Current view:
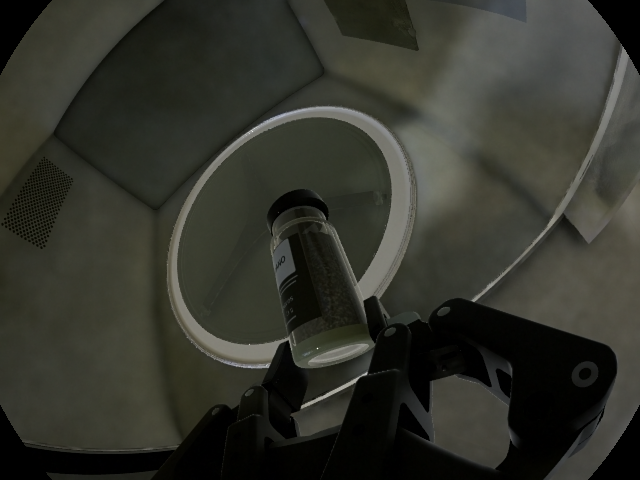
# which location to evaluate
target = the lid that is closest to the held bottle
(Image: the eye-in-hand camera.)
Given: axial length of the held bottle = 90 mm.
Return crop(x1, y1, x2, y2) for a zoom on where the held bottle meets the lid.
crop(190, 140, 420, 370)
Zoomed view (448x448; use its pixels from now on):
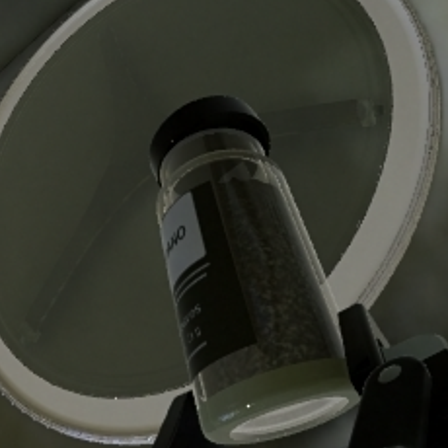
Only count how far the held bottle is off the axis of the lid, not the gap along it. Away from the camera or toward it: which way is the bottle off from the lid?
toward
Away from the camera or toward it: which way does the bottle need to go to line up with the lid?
away
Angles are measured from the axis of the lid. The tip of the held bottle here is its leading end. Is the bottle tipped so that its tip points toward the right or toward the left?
Its tip points toward the right.
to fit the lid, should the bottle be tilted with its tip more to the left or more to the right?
left
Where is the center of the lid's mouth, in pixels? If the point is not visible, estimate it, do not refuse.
(216, 163)
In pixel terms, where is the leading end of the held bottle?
(213, 169)
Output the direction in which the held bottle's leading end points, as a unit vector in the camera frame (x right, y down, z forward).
[-0.26, -0.73, 0.63]
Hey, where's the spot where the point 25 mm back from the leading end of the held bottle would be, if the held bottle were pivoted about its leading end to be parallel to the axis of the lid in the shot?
(243, 219)
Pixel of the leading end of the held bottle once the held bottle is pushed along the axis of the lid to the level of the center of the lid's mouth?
(207, 159)
